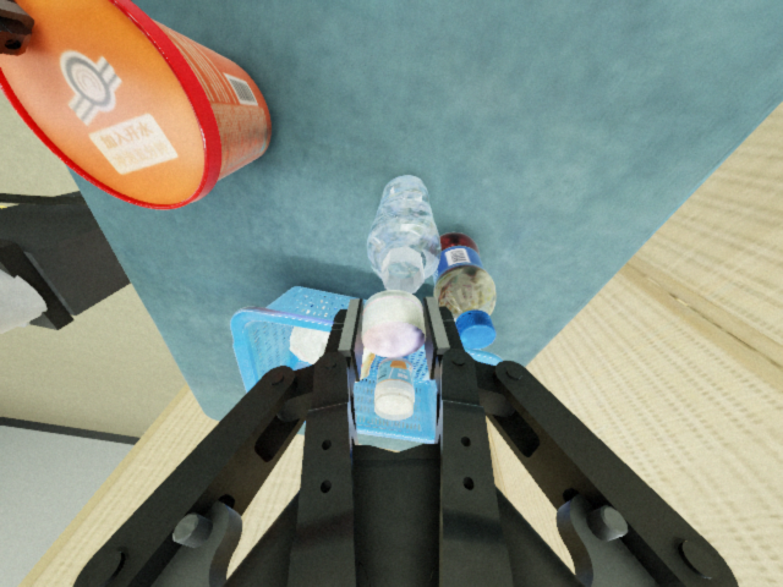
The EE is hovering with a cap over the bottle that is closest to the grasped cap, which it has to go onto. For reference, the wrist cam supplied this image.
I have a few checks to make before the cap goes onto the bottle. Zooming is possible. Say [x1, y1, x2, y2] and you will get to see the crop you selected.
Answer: [300, 230, 440, 370]
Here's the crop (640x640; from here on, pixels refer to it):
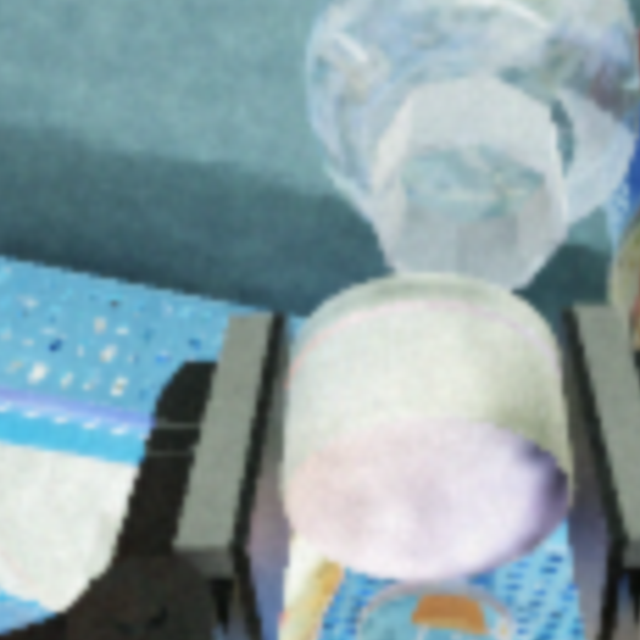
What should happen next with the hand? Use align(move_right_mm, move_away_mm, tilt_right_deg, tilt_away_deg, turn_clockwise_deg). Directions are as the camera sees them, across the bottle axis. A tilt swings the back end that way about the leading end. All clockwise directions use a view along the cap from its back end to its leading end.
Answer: align(4.5, -6.4, -5, -7, 0)
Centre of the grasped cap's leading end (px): (424, 368)
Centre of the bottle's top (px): (468, 220)
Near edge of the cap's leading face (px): (429, 271)
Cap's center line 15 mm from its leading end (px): (427, 470)
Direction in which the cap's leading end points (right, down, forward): [-0.02, -0.70, 0.71]
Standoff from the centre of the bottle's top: 23.1 mm
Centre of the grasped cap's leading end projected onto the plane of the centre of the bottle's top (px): (433, 257)
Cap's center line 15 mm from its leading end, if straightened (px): (416, 458)
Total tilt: 9 degrees
